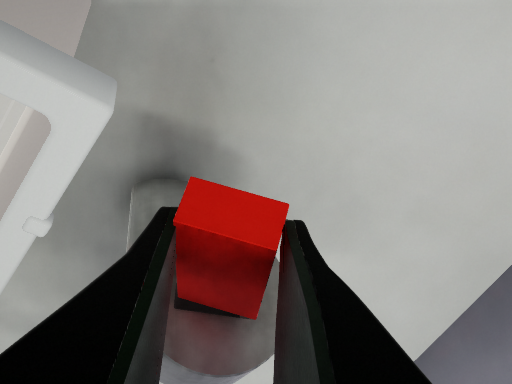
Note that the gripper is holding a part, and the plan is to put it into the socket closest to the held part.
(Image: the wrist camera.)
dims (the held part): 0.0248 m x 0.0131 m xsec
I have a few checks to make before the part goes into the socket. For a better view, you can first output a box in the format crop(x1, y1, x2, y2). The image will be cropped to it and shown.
crop(130, 144, 370, 384)
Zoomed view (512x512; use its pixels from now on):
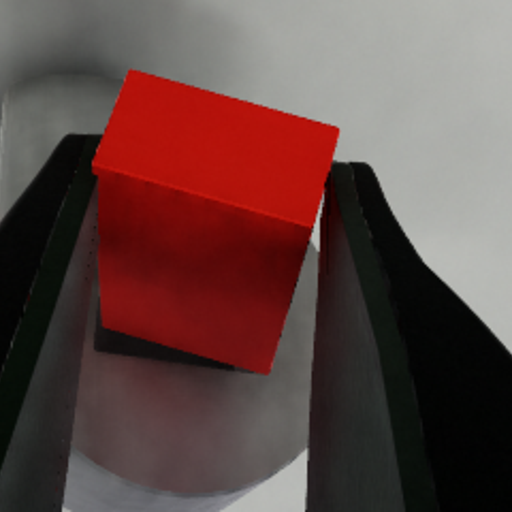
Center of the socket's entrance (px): [184, 316]
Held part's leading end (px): [197, 310]
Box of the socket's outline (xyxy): [93, 256, 269, 376]
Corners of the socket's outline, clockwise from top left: [102, 256], [269, 284], [267, 376], [93, 351]
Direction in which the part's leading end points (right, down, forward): [-0.09, 0.50, 0.86]
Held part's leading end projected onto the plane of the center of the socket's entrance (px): [188, 320]
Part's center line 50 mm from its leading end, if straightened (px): [335, 156]

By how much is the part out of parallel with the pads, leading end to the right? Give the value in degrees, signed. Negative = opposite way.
0.7

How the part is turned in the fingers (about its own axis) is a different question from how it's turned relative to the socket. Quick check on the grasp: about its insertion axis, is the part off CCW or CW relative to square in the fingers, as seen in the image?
CW

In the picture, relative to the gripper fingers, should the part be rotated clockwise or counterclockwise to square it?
It should be rotated counterclockwise.

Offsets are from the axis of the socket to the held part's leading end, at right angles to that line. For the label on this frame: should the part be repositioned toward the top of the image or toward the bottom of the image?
Top

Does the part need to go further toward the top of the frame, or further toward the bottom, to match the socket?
Further toward the top

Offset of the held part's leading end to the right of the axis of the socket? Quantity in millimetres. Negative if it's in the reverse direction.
0.6

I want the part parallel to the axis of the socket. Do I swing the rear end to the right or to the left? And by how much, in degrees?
Right, 15.2°

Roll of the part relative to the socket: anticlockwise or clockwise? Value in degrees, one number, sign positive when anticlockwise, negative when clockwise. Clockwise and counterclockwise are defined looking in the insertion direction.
-13.7

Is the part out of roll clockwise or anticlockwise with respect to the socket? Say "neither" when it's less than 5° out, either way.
Clockwise
